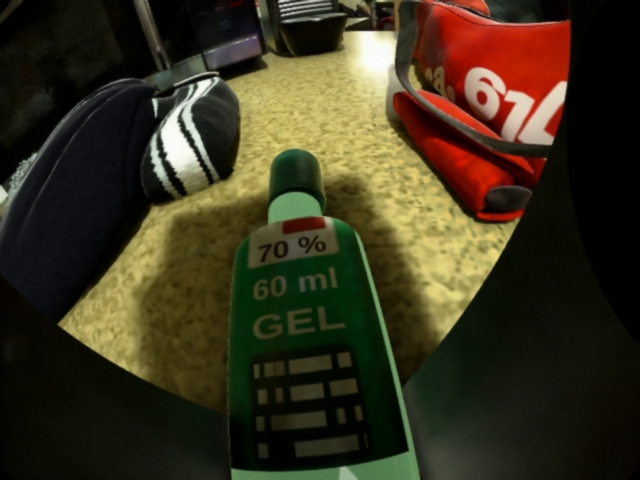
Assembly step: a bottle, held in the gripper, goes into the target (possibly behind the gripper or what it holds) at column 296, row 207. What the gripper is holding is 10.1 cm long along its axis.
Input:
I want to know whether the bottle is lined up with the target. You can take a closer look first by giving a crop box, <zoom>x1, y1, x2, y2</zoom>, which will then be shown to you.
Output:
<zoom>150, 140, 480, 470</zoom>
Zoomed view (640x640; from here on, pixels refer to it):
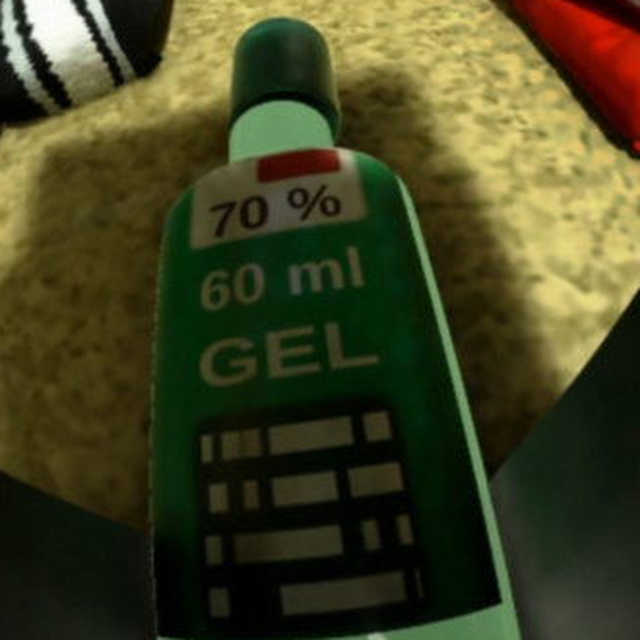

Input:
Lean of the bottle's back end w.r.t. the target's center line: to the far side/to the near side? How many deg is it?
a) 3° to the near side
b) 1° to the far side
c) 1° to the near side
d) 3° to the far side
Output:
a

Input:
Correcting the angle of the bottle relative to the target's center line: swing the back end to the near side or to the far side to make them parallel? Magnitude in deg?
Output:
Far side, 3°

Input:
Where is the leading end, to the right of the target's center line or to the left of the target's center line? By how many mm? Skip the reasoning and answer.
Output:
Left, 1 mm

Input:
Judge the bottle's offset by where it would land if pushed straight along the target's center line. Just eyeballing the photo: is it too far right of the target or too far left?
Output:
It's too far left.

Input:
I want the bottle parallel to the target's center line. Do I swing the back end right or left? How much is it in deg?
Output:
Left, 2°

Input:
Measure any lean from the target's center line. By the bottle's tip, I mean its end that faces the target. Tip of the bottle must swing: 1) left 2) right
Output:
2

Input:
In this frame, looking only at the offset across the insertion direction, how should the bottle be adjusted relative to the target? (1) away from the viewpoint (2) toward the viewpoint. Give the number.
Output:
1

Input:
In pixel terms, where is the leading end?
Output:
[280, 141]

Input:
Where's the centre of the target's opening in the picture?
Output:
[284, 130]

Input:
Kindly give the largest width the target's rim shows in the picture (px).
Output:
101 px

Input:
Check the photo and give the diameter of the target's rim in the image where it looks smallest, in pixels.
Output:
74 px

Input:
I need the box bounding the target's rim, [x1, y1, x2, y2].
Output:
[233, 91, 335, 165]

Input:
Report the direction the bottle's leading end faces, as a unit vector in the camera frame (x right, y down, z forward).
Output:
[-0.12, -0.73, 0.67]

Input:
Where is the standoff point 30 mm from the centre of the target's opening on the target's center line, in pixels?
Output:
[291, 261]

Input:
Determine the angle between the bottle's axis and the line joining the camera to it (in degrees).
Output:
42°

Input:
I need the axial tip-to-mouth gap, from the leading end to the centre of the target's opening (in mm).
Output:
5 mm
